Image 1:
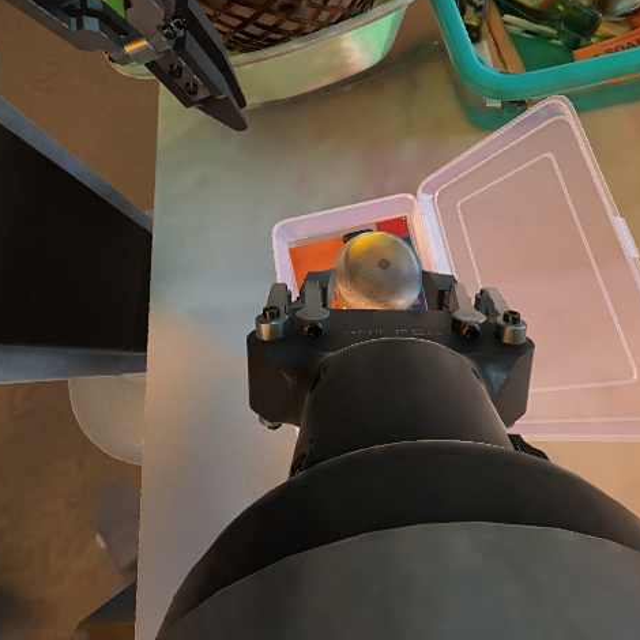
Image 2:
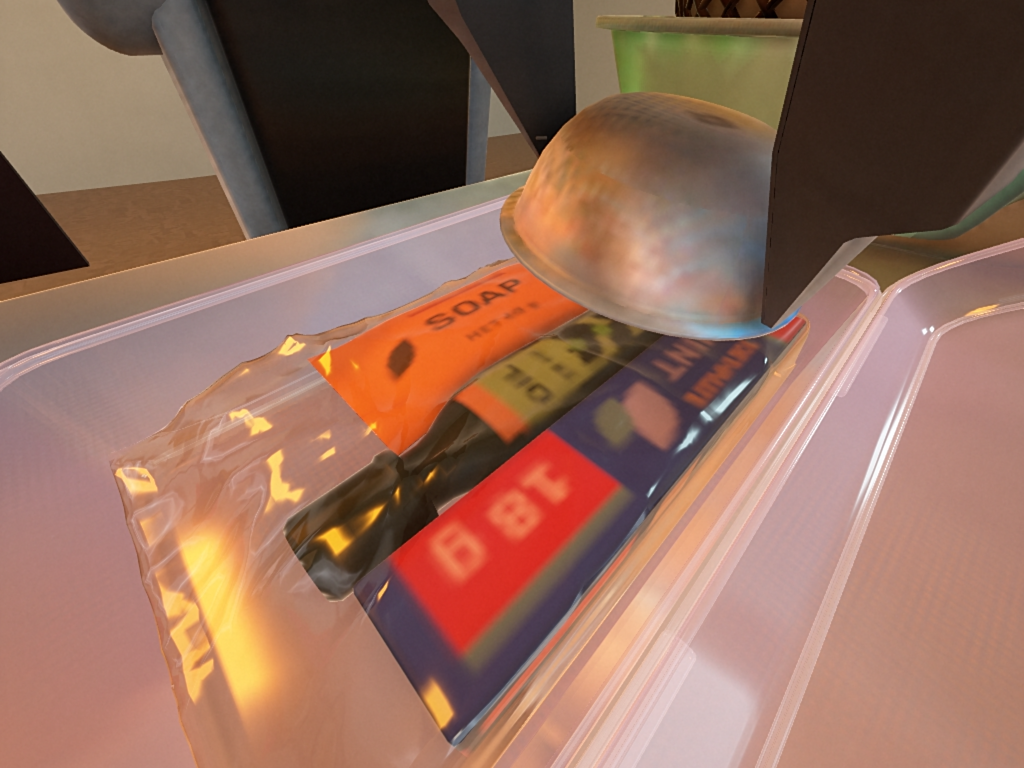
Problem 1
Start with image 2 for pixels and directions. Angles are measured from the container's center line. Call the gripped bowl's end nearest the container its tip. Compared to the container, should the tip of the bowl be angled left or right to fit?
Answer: Right.
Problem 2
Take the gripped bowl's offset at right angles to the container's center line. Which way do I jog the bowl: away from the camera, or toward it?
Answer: toward
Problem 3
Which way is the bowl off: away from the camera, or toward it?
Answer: away
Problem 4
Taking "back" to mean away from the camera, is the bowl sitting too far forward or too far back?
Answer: too far back
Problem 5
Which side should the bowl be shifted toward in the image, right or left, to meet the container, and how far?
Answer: Left, 26.2 mm
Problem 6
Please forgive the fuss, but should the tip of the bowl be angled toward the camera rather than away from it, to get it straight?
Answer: Yes
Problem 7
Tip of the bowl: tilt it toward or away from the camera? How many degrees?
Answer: Toward, 3°
